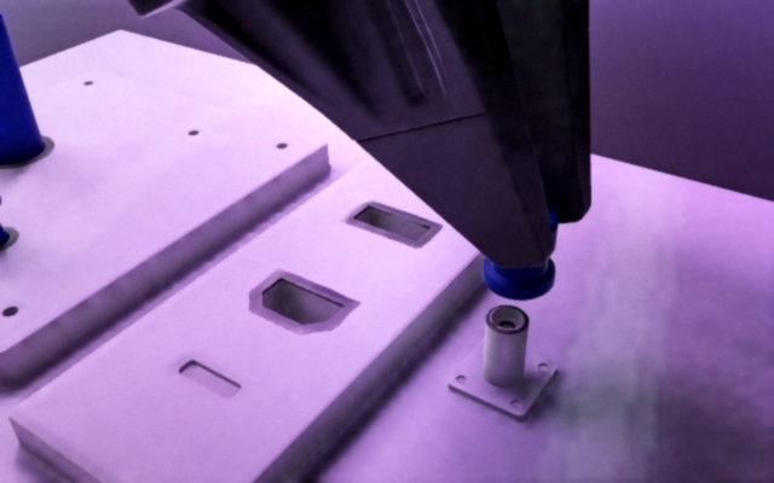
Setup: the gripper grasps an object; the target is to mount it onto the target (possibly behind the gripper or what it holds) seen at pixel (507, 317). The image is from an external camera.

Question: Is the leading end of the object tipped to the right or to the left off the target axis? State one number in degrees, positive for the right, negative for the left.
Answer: 0.5

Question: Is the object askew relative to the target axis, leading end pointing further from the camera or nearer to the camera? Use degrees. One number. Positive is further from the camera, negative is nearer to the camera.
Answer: 1.8

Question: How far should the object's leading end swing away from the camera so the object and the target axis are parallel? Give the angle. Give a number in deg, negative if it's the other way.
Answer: -1.8

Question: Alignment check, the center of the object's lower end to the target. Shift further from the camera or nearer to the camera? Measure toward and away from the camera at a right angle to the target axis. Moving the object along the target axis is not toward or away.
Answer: nearer

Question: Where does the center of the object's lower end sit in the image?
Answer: [518, 278]

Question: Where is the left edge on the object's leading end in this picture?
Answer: [481, 275]

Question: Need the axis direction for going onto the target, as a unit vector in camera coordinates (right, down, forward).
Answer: [0.03, 0.82, 0.57]

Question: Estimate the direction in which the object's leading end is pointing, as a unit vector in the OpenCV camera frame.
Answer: [0.04, 0.80, 0.59]

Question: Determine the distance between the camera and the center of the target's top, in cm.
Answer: 15.3 cm

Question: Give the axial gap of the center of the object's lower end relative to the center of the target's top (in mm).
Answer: 2.8

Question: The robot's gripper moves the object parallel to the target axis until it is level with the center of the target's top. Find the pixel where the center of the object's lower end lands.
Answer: [517, 289]
